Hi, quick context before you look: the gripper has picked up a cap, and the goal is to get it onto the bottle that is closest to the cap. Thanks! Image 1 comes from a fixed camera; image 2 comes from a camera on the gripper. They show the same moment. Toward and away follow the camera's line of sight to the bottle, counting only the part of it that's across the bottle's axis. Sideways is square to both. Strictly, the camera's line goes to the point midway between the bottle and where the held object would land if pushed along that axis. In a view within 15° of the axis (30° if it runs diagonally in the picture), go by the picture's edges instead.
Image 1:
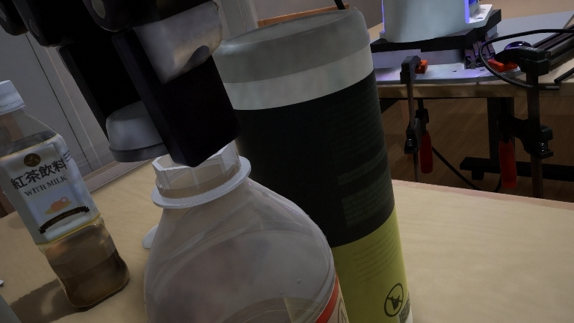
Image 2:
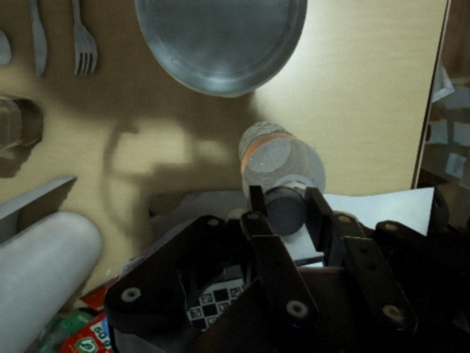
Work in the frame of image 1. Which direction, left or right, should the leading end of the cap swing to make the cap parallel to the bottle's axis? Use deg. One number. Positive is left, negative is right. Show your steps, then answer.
Leading end at (162, 141)
10 mm back along its center line: (151, 110)
If it were straight, that would be at (150, 110)
The difference has a component of 0.6 px right
At about 3.48 px/mm, that's 0.6 / 3.48 = 0.2 mm
Its tail end leans asin(0.2 / 10) = 1° that way, so its leading end points left
Final answer: -1
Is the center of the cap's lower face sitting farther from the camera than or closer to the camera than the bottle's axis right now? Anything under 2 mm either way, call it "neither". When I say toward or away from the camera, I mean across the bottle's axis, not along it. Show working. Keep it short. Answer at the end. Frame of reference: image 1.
Image 1: leading end at (162, 141), bottle at (191, 151)
Image 2: leading end at (281, 209), bottle at (295, 202)
Let g be the gap along the axis, d the offset away from image 1's camera, and s the offset to the right in image 1
s ≈ -7.1 mm
In image 1 it looks 5.8 mm out along the axis: 0.95 g + 0.31 d + 0.01 s = 5.8
In image 2 it looks -0.9 mm out along the axis: 0.41 g - 0.8 d - 0.43 s = -0.9
Solving: g = 3.9 mm, d = 6.9 mm
Final answer: Farther
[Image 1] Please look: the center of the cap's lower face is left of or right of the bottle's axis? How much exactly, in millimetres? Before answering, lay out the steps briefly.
Leading end at (162, 141), bottle at (191, 151)
Gap along the axis ≈ 3.9 mm
Pushed straight on, it lands at (167, 152)
Its miss has a component of 23.7 px left
Scale that way ≈ 3.37 px/mm
Offset = 23.7 / 3.37 = 7.0 mm
Final answer: Left, 7.0 mm
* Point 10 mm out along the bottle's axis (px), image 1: (180, 120)
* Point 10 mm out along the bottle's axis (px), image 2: (299, 209)
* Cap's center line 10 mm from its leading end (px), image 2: (284, 215)
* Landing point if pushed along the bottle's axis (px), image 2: (280, 206)
